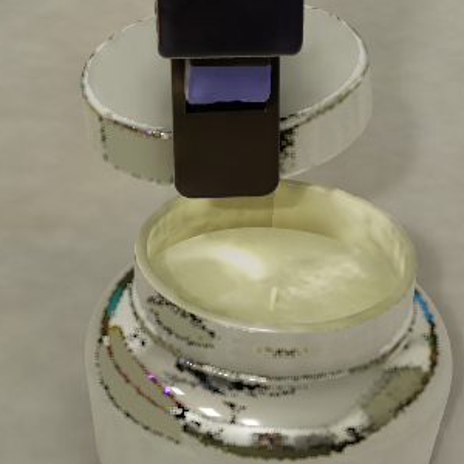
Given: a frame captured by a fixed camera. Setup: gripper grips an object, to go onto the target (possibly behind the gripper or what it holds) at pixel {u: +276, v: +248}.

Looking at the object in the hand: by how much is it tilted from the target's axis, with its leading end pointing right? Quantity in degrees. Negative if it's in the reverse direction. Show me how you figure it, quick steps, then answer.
Leading end at (228, 114)
10 mm back along its center line: (224, 74)
If it were straight, that would be at (231, 74)
The difference has a component of 6.7 px left
At about 4.57 px/mm, that's 6.7 / 4.57 = 1.5 mm
Its top leans asin(1.5 / 10) = 9° that way, so its leading end points right
So: 9

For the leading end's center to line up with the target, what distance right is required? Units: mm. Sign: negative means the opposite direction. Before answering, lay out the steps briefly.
Leading end at (228, 114), target at (276, 248)
Gap along the axis ≈ 19.6 mm
Pushed straight on, it lands at (224, 190)
Its miss has a component of 55.4 px left
Scale that way ≈ 4.53 px/mm
Offset = 55.4 / 4.53 = 12.2 mm
So: 12.2

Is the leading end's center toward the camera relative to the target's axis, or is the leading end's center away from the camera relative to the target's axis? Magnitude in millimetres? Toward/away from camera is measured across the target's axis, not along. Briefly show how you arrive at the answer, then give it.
Leading end at (228, 114), target at (276, 248)
Gap along the axis ≈ 19.6 mm
Pushed straight on, it lands at (224, 190)
Its miss has a component of 54.5 px away from the camera
Scale that way ≈ 2.39 px/mm
Offset = 54.5 / 2.39 = 22.8 mm
So: 22.8 mm away
